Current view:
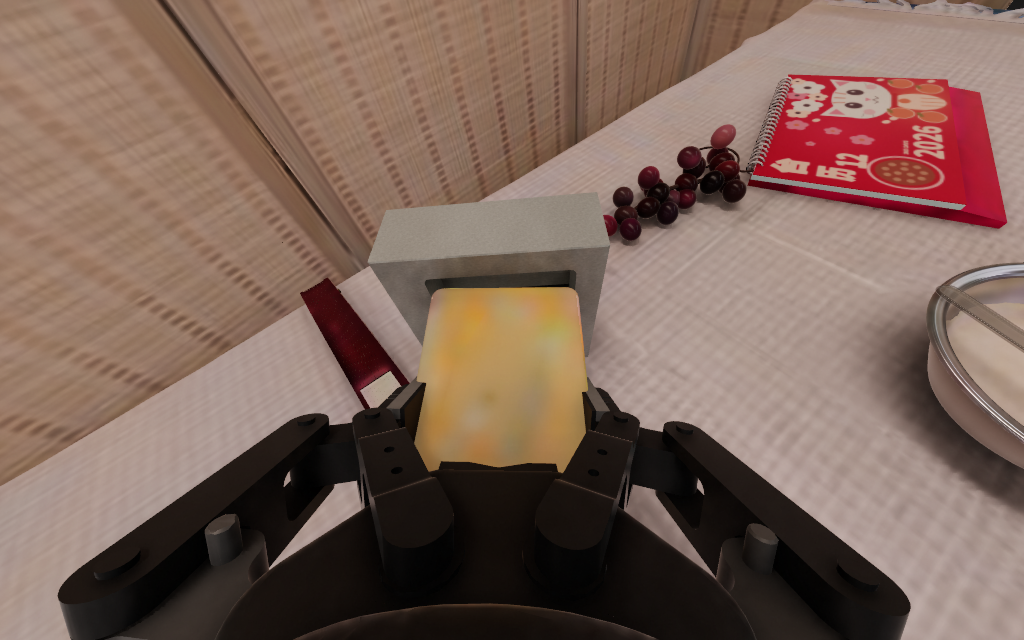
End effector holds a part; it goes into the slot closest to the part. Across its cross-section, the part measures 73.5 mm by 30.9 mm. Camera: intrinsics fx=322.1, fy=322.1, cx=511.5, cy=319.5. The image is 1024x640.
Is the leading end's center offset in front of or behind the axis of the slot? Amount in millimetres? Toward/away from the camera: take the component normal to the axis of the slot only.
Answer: 0.6 mm behind

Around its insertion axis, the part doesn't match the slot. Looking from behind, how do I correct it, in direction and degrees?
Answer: Counter-clockwise by 3.1°

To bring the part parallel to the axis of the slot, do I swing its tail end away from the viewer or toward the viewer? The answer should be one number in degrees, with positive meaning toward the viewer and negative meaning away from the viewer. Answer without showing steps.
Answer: 4.0

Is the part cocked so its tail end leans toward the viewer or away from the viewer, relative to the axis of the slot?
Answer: Away

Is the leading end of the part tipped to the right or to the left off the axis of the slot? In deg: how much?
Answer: 0.9° right

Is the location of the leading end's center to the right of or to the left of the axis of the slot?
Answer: Right

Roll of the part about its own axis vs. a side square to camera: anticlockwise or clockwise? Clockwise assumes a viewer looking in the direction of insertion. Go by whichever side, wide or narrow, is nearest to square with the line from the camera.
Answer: Anticlockwise

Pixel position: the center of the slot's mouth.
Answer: (502, 296)

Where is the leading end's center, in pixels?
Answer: (506, 302)

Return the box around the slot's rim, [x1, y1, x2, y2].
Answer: [422, 269, 576, 319]

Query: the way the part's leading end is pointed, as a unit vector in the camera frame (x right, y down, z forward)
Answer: [0.02, -0.86, 0.51]

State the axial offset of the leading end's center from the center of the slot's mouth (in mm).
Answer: 3.6

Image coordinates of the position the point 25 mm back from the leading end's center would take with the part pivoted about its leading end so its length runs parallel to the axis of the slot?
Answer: (505, 342)

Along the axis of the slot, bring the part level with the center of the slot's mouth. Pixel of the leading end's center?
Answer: (506, 297)
